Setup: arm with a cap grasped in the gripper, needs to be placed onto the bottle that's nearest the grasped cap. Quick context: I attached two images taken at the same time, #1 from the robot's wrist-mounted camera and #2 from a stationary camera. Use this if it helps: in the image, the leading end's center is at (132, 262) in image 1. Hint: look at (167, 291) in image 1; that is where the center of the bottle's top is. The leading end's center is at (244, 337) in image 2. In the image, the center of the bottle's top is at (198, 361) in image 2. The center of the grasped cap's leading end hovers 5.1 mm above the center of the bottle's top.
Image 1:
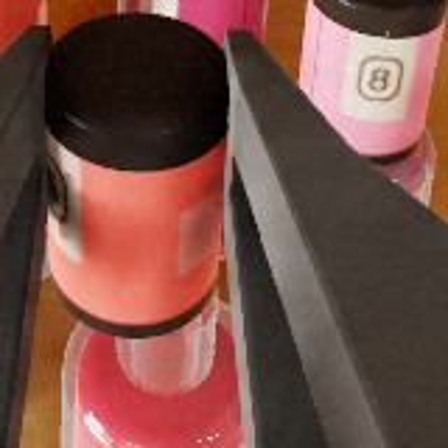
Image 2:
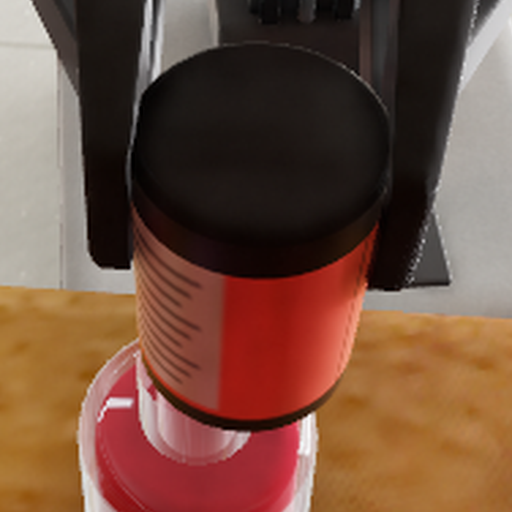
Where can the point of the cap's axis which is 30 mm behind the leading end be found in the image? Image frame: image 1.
(136, 77)
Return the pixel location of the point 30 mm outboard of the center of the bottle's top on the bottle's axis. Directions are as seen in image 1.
(177, 111)
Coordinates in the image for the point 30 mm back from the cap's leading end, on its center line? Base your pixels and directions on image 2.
(259, 145)
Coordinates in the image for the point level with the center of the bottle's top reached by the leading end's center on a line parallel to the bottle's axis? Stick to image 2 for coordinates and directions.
(242, 363)
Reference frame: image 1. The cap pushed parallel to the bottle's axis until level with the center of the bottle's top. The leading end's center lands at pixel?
(131, 290)
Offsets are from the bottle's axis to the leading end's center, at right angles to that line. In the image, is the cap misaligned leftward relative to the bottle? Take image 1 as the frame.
Yes
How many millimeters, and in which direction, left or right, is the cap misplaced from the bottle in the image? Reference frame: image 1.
5 mm, left
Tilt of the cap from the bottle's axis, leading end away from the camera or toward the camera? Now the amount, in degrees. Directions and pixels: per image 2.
toward, 0.5°
